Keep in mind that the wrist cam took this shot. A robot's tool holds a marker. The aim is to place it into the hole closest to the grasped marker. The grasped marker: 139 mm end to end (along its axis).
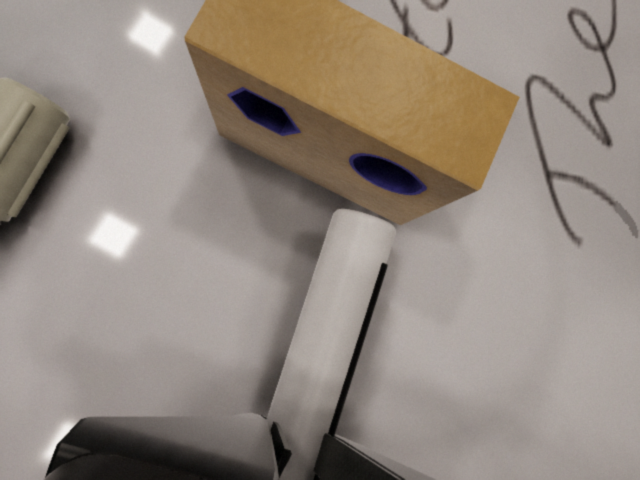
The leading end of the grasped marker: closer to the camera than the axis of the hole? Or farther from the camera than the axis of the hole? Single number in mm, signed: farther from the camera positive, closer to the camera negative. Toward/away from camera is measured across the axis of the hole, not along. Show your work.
Leading end at (366, 217), hole at (386, 175)
Gap along the axis ≈ 11.9 mm
Pushed straight in, it lands at (384, 177)
Its miss has a component of 2.8 px farther from the camera
Scale that way ≈ 1.35 px/mm
Offset = 2.8 / 1.35 = 2.1 mm
Answer: 2.1
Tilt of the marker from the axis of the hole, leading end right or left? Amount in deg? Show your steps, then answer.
Leading end at (366, 217)
50 mm back along its center line: (306, 403)
If it were straight, that would be at (281, 399)
The difference has a component of 25.0 px right
At about 4.05 px/mm, that's 25.0 / 4.05 = 6.2 mm
Its back end leans asin(6.2 / 50) = 7° that way, so its leading end points left
Answer: 7° left
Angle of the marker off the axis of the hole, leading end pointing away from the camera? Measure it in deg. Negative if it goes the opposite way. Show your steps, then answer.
If it were straight, the marker would be seen about 76° from end-on
It's seen about 82° from end-on
Its back end leans 82 - 76 = 6° farther from the camera, so its leading end points closer to the camera
Answer: -6
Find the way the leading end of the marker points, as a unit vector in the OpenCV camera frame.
[0.31, -0.95, 0.05]
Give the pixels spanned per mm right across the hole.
3.9
